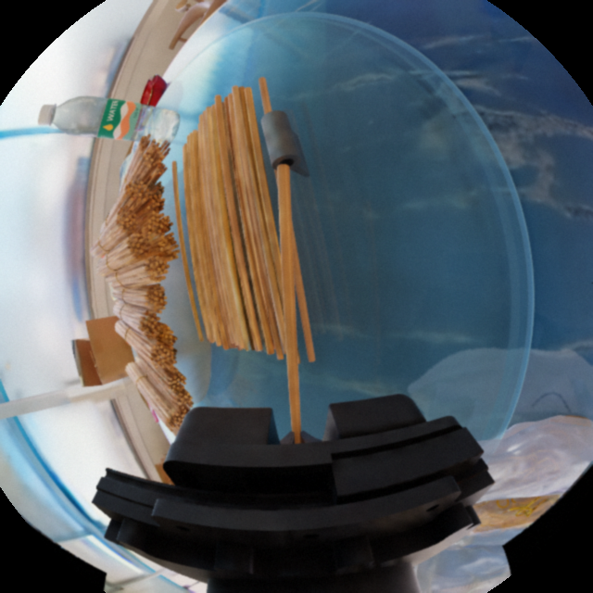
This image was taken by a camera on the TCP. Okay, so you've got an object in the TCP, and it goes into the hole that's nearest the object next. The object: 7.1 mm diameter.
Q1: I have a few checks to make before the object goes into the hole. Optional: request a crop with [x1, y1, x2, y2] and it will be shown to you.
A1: [240, 130, 340, 230]
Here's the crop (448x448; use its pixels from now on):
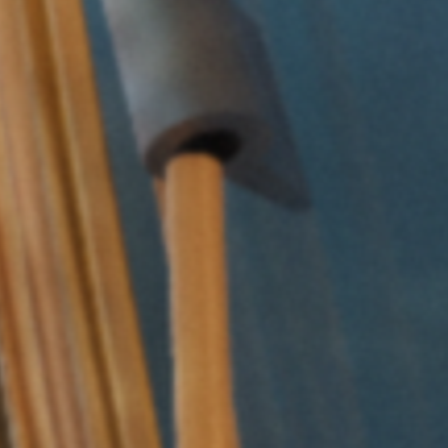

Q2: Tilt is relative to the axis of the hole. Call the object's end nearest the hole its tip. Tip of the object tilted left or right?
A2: Right

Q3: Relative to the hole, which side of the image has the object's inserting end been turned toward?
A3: Right

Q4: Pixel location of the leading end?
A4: (193, 164)

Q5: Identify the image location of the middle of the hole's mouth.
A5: (208, 149)

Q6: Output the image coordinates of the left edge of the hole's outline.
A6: (174, 158)

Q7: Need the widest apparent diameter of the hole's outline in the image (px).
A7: 70 px

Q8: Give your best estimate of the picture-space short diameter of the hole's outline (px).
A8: 36 px

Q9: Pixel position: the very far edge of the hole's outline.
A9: (213, 166)

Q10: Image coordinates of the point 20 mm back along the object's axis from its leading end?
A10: (199, 302)

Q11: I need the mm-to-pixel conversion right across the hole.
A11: 7.4

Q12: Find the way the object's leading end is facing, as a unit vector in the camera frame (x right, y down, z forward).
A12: [-0.05, -1.00, -0.08]

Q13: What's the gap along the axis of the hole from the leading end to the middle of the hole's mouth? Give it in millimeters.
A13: 3.4 mm

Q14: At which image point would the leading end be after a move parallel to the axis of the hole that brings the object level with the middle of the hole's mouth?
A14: (188, 144)
